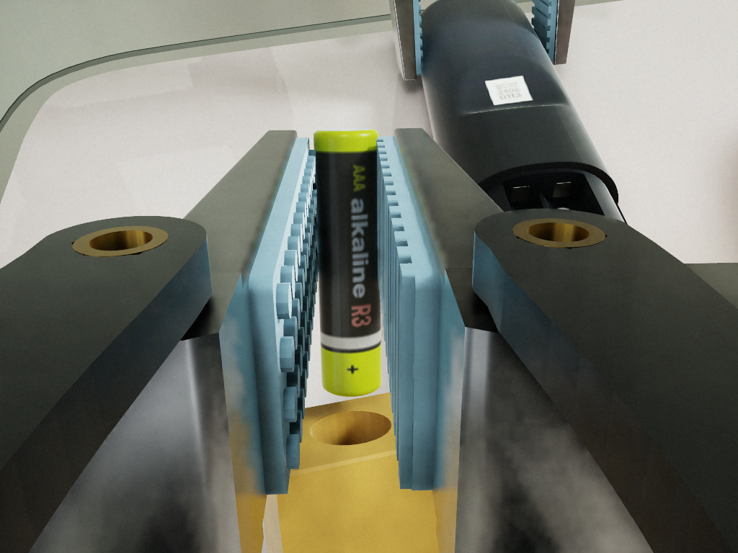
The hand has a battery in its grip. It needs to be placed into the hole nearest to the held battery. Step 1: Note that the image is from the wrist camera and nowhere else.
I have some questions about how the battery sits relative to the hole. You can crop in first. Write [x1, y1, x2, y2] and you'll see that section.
[140, 150, 510, 520]
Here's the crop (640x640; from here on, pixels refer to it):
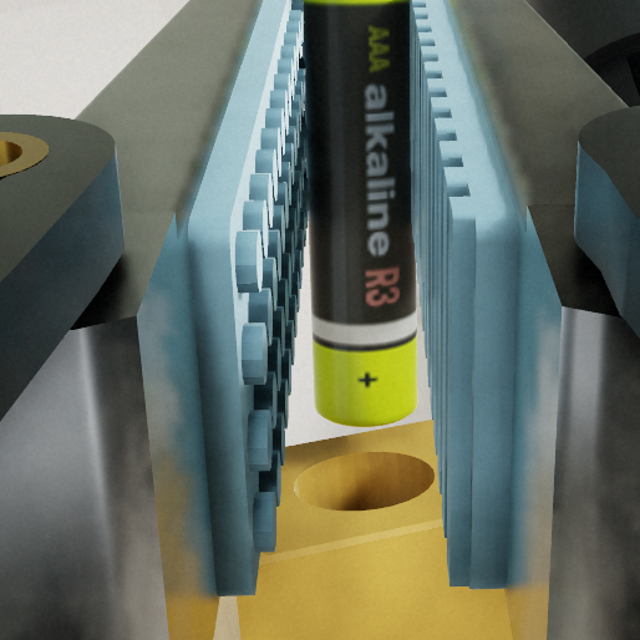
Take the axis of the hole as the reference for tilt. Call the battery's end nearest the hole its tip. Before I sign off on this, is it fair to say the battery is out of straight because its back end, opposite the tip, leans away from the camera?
No
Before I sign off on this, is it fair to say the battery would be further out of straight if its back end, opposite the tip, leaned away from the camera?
No
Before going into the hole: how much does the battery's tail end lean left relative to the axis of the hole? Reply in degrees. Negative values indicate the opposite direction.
-3
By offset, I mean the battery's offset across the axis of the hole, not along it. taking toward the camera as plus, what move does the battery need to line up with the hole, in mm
+7.6 mm
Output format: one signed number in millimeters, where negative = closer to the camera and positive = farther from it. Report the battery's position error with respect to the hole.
7.6
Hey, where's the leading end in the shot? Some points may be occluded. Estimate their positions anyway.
(366, 418)
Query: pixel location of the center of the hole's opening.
(364, 479)
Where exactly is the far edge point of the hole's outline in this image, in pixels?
(362, 452)
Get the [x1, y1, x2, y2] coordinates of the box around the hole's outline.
[293, 451, 434, 511]
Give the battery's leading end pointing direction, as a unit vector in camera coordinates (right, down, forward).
[0.01, 0.97, 0.24]
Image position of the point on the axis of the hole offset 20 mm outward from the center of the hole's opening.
(346, 273)
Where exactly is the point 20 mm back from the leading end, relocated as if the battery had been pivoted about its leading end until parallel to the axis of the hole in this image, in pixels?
(349, 222)
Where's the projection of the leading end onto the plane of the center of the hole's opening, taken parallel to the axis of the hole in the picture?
(368, 448)
